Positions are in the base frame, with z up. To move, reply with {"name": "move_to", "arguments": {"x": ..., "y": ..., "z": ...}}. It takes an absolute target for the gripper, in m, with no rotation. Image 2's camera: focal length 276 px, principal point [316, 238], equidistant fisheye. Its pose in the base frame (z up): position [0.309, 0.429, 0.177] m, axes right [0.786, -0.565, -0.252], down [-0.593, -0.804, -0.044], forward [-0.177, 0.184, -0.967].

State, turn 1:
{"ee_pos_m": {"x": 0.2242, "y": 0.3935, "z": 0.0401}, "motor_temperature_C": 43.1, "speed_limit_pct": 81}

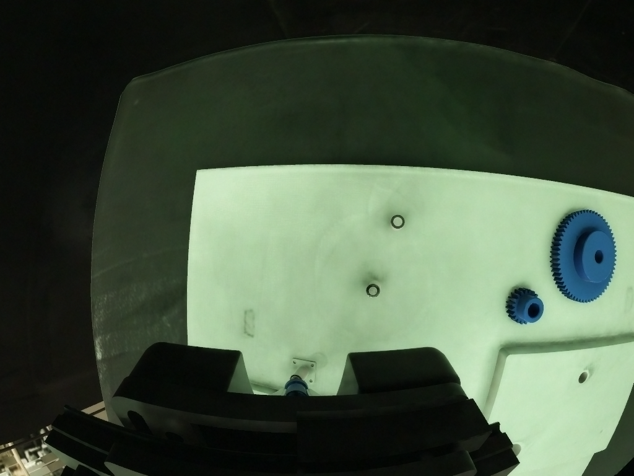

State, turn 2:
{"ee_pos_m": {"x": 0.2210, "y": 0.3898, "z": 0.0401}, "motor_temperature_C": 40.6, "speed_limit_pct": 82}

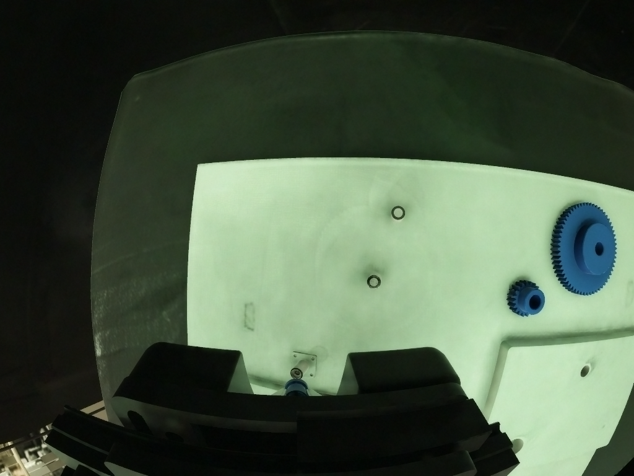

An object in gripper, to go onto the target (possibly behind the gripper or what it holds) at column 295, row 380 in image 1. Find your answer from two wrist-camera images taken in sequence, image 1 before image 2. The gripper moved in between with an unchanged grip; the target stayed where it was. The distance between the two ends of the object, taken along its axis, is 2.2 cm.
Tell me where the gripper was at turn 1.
{"x": 0.2242, "y": 0.3935, "z": 0.0401}
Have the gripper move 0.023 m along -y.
{"name": "move_to", "arguments": {"x": 0.2210, "y": 0.3668, "z": 0.0401}}
